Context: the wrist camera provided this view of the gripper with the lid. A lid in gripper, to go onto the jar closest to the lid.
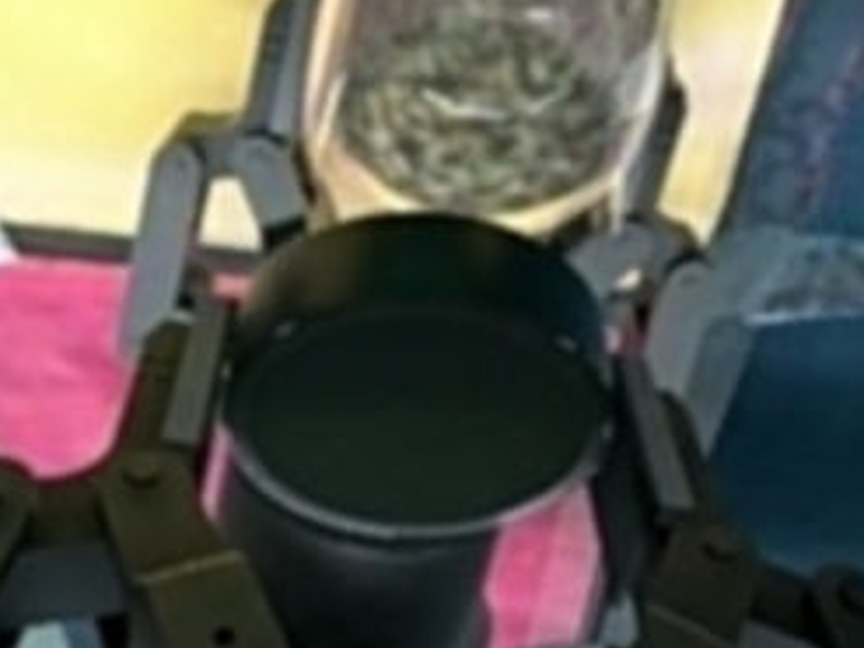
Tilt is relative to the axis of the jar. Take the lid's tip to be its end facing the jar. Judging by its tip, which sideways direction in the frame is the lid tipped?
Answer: Left
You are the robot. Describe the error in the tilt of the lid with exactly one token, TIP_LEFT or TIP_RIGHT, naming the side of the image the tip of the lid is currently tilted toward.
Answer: TIP_LEFT
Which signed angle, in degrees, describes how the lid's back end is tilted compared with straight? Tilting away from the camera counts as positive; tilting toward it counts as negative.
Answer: -2.6°
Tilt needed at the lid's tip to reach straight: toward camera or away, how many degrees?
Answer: Toward, 2.6°
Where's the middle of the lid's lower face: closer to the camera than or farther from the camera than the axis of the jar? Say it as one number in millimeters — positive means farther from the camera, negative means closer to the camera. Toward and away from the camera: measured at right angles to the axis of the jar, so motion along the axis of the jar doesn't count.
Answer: 6.5
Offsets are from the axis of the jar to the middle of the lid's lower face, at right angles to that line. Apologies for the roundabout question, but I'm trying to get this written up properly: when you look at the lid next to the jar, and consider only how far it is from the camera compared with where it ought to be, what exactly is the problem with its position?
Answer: It's too far from the camera
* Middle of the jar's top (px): x=470, y=162
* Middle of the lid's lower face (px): x=419, y=341
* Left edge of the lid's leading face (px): x=233, y=330
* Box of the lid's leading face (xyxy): [233, 207, 606, 451]
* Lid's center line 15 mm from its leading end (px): x=417, y=414
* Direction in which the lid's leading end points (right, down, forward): [0.01, -0.60, 0.80]
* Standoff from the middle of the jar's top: 39.5 mm
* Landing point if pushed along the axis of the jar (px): x=441, y=181
